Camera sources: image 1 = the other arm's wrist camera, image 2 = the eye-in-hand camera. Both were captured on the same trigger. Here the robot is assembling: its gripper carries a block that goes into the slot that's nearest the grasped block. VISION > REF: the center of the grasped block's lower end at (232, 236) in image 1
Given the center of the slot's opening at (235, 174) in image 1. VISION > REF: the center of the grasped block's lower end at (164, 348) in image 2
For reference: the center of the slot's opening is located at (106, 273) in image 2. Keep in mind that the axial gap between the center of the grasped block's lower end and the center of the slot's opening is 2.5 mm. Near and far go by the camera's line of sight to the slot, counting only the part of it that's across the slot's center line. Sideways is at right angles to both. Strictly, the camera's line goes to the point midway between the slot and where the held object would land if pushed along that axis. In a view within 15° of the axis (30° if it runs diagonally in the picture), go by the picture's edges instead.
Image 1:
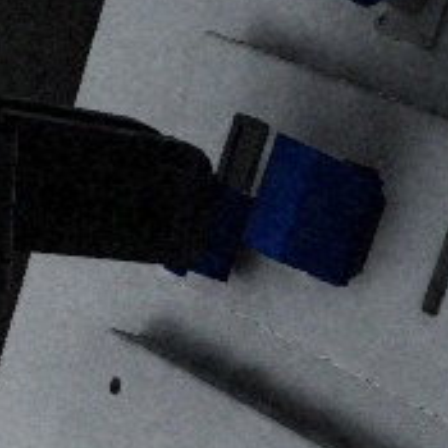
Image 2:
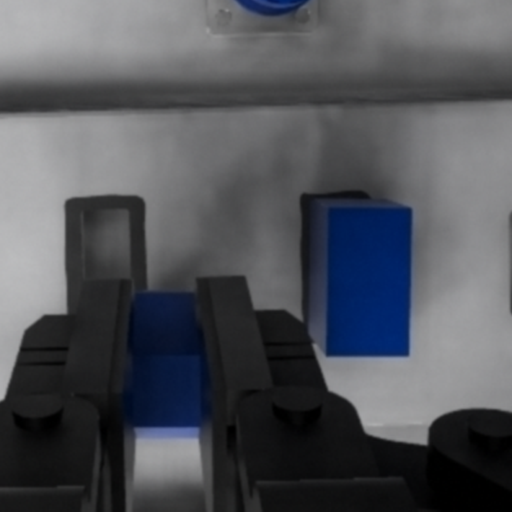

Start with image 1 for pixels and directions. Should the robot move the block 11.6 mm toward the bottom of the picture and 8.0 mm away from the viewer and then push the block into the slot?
No. That move goes the wrong way. Move the block 11.6 mm toward the top of the picture and 8.0 mm away from the viewer. Then push it straight in.
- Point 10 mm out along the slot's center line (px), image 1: (191, 156)
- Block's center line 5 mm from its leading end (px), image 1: (209, 228)
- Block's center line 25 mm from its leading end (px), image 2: (166, 389)
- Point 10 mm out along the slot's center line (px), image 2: (105, 283)
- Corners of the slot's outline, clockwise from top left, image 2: (81, 209), (128, 208), (132, 336), (84, 337)
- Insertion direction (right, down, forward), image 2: [-0.06, -0.05, 1.00]
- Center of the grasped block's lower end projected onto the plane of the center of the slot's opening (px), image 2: (164, 345)
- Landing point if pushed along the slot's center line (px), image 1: (242, 240)

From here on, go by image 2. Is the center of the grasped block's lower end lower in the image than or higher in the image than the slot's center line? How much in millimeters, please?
Lower, 11.1 mm

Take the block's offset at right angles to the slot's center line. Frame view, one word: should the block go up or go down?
up
